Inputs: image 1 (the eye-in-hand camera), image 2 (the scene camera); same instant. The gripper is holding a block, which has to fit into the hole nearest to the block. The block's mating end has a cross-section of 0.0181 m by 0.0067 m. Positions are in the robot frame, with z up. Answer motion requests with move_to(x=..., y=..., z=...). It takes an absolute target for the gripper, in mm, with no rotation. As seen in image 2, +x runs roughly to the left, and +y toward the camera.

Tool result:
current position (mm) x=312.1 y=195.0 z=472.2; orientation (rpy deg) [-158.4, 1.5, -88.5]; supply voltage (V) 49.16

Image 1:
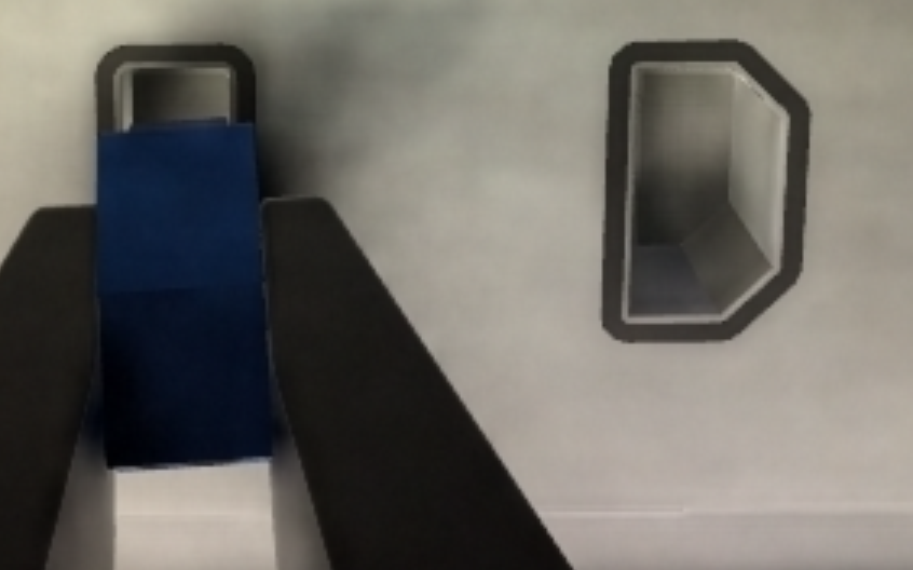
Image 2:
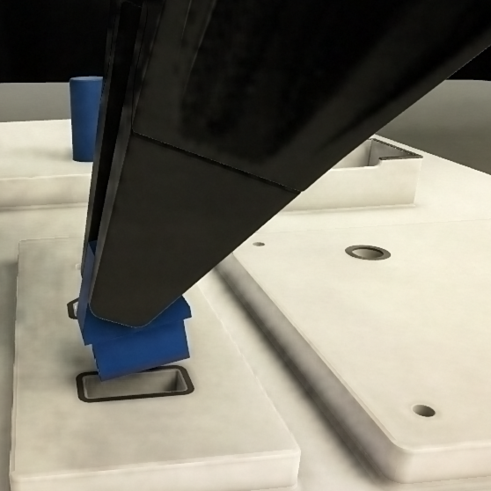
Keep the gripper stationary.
move_to(x=312.1, y=195.0, z=472.2)
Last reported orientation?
[-158.4, 1.5, -88.5]
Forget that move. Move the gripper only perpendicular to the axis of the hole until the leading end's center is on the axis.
move_to(x=313.9, y=195.7, z=472.2)
